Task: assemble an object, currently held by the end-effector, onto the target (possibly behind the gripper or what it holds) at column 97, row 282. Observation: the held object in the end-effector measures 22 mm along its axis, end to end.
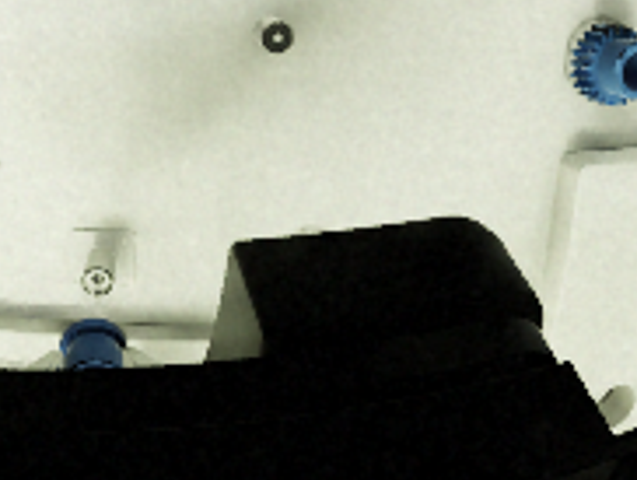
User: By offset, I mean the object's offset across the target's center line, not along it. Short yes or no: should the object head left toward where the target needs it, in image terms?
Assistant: Yes
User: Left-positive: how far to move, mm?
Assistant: 2.1 mm
